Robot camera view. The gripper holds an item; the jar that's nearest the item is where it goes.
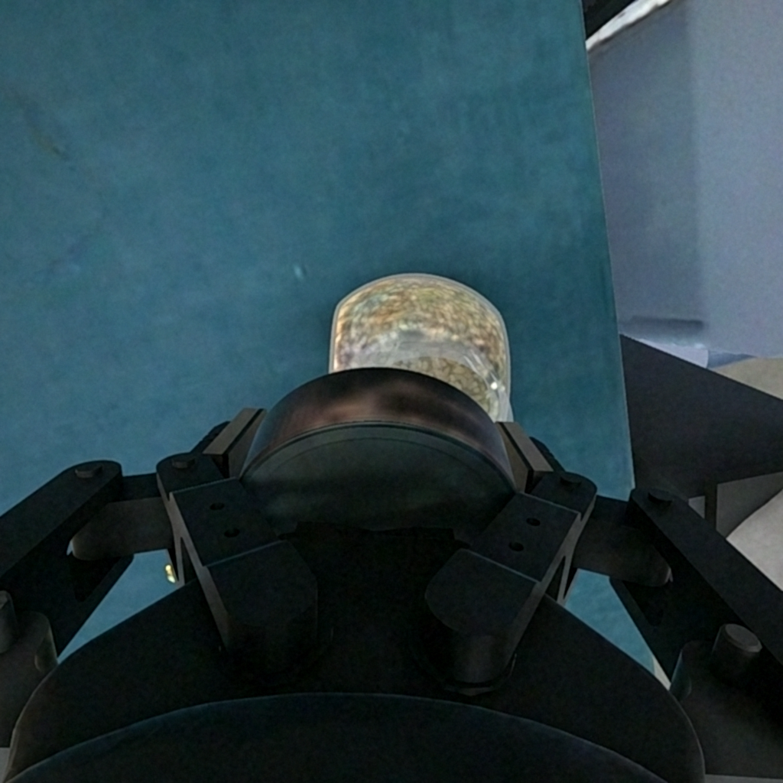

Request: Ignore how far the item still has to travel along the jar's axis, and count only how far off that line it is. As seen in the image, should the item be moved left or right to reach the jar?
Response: Right
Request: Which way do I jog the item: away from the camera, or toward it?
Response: away
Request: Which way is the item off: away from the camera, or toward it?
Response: toward
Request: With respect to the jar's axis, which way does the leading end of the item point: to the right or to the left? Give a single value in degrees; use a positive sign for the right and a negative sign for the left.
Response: +3
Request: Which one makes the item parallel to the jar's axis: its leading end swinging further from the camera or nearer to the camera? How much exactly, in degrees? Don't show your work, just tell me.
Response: further, 14°
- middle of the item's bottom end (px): [379, 473]
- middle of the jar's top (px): [424, 434]
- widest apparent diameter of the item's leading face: 253 px
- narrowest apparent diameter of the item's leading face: 186 px
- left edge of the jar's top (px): [335, 444]
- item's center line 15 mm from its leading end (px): [377, 518]
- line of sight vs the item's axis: 44°
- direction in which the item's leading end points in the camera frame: [0.01, -0.55, 0.83]
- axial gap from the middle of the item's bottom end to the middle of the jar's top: 34.5 mm
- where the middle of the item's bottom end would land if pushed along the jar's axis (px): [379, 421]
